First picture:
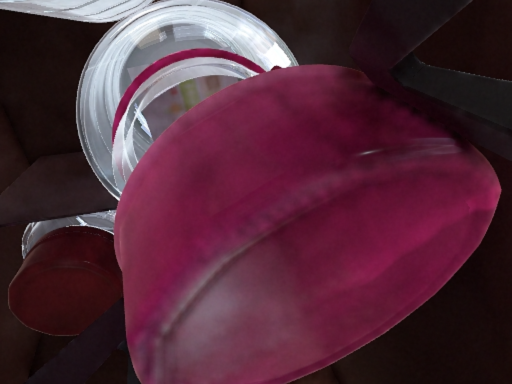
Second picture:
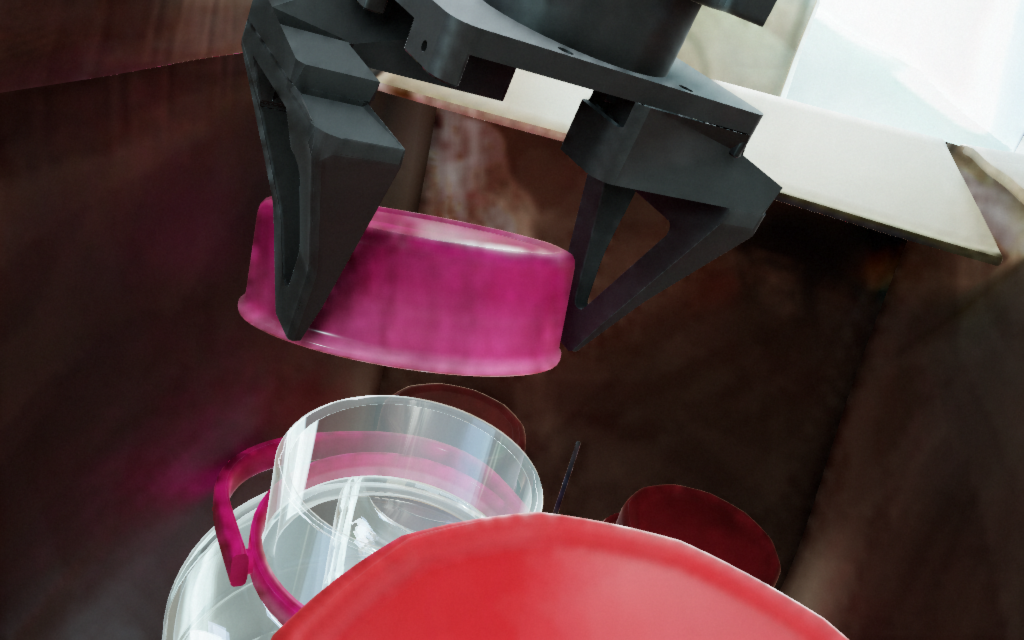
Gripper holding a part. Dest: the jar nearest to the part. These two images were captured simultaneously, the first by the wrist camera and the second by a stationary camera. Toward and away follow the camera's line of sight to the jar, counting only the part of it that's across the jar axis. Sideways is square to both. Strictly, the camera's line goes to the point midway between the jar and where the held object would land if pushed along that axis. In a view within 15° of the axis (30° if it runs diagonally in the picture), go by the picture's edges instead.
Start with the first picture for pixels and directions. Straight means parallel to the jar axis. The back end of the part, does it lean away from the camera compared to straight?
Yes

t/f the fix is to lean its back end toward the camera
true

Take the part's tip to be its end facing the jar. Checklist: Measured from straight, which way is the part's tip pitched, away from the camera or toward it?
The tip is pitched 15° toward the camera.

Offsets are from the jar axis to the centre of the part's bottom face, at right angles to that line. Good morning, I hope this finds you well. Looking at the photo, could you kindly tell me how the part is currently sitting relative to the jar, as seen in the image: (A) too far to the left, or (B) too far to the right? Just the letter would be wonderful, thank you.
B

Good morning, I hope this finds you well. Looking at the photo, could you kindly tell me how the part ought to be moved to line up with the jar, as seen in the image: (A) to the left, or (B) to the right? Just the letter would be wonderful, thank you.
A
